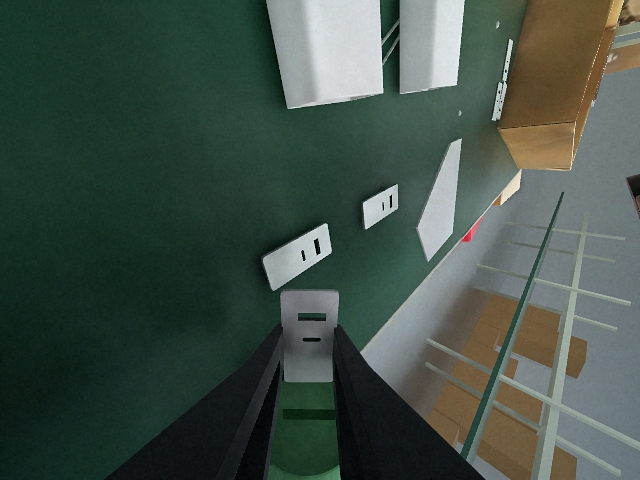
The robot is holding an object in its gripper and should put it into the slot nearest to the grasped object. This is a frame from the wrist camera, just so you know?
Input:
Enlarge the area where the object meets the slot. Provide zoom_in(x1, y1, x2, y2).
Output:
zoom_in(170, 210, 390, 430)
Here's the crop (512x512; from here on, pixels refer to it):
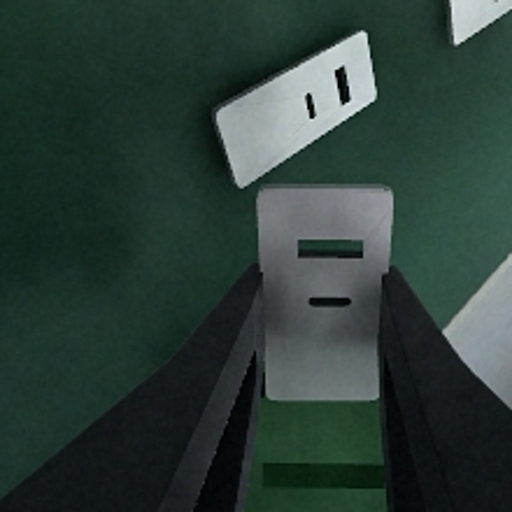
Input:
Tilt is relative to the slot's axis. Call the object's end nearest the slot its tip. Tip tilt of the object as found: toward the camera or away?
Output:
As found, the tip is tilted 6.7° away from the camera.
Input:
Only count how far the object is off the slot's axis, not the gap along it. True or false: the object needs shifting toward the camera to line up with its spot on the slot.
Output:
True
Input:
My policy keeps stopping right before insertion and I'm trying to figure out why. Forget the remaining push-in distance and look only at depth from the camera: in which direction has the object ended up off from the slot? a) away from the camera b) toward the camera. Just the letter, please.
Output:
a
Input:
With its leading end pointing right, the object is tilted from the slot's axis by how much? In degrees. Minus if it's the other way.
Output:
-0.8
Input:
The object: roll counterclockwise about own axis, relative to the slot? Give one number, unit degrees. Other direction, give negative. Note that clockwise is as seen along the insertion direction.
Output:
1.7
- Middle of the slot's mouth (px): [322, 475]
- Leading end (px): [323, 395]
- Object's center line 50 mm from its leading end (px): [325, 191]
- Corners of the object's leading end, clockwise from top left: [267, 391], [378, 391], [379, 400], [266, 400]
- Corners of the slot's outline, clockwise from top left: [262, 462], [384, 464], [385, 488], [258, 487]
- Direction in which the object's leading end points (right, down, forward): [-0.03, 0.92, 0.40]
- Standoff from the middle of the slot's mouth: 18.2 mm
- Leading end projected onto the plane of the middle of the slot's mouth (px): [323, 463]
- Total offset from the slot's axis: 2.7 mm
